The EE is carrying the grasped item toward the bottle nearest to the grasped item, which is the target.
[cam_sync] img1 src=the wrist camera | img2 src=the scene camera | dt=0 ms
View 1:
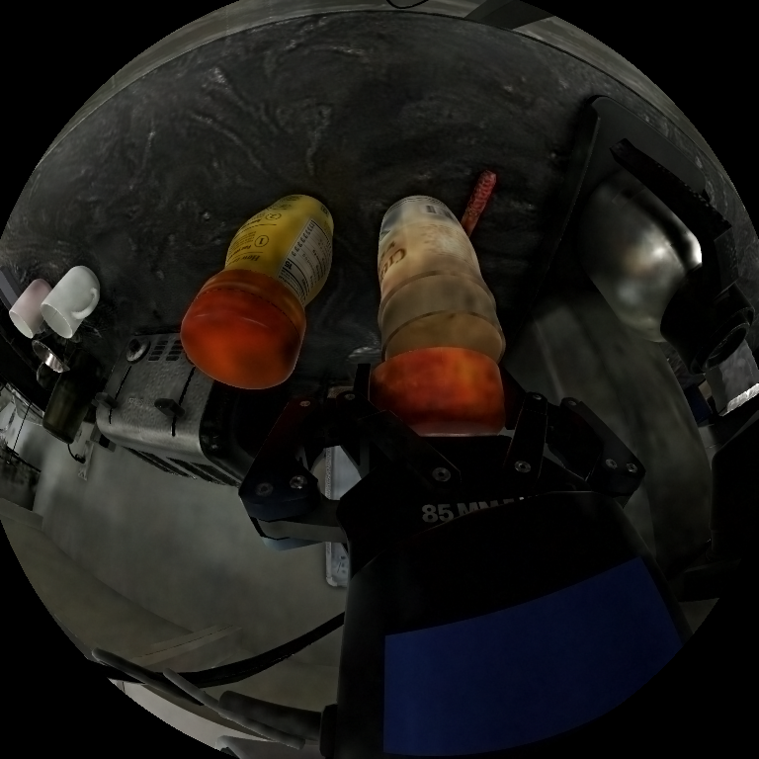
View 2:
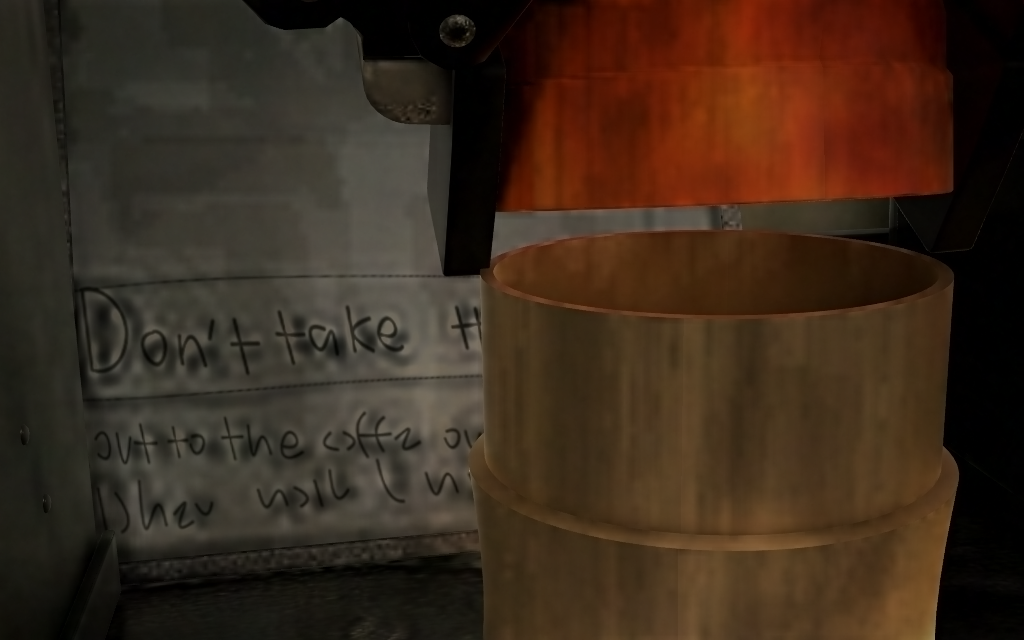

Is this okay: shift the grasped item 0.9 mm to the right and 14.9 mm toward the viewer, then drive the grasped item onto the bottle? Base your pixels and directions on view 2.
Not yet. Tilt the grasped item's rear end 2.4° to the right and 7.1° toward the viewer, pivoting on its leading end. Then make that move, and push it straight on.
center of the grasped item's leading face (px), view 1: (434, 382)
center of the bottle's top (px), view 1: (444, 356)
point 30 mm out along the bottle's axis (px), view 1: (451, 404)
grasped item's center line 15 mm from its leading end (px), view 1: (436, 407)
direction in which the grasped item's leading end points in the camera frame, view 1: [0.02, -0.89, 0.45]
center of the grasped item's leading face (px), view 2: (705, 201)
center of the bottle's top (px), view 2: (710, 265)
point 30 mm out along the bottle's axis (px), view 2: (714, 60)
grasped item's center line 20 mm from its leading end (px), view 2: (702, 75)
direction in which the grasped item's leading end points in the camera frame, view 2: [0.04, 0.99, 0.10]
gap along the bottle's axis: 7.5 mm
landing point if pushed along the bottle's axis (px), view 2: (704, 248)
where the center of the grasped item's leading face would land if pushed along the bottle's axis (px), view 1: (433, 372)

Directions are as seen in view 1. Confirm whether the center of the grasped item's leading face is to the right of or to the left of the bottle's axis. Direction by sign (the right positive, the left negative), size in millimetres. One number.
-7.5

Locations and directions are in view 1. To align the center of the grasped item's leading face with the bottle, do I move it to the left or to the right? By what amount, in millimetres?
7.5 mm right

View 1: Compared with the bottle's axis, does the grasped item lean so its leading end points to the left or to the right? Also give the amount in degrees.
2.0° right

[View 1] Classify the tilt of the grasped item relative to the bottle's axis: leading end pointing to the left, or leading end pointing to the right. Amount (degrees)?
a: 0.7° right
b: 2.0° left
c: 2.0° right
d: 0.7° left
c
